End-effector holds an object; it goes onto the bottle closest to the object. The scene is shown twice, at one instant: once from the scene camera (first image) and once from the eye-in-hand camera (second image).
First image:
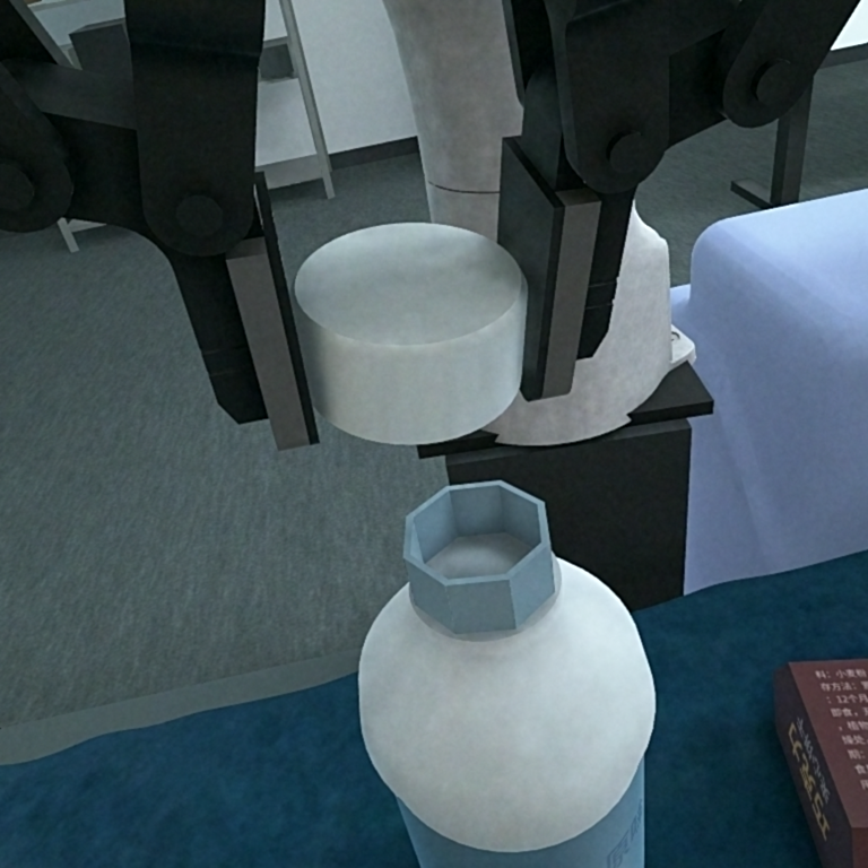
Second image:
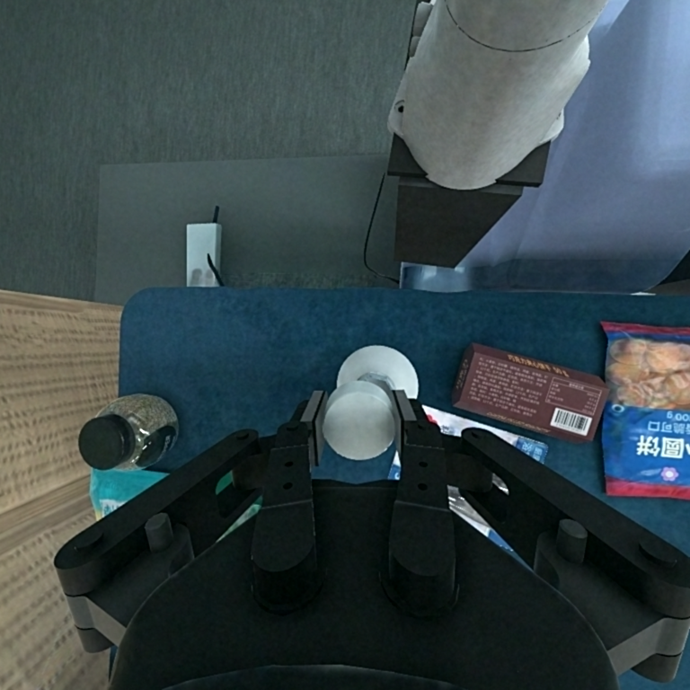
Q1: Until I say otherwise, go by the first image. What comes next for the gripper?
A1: Tilt the object's tail end 7° left and 9° to the far side, pivoting on its leading end. Shift the object 5.5 mm right. Then slide it straight on.
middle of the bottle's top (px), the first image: (474, 529)
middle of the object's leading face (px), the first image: (413, 369)
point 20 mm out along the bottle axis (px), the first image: (460, 449)
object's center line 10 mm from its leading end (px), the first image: (410, 319)
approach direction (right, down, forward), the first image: [0.16, 0.80, 0.57]
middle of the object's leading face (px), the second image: (358, 412)
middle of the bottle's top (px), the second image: (373, 397)
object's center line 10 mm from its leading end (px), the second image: (359, 420)
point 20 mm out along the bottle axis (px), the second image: (371, 404)
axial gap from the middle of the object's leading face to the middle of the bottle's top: 38.7 mm
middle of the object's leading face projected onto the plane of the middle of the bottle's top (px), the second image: (365, 397)
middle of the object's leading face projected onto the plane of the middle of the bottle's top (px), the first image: (447, 537)

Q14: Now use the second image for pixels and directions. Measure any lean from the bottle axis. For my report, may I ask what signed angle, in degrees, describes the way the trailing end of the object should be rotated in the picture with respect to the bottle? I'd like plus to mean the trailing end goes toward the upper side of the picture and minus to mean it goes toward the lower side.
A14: +10°
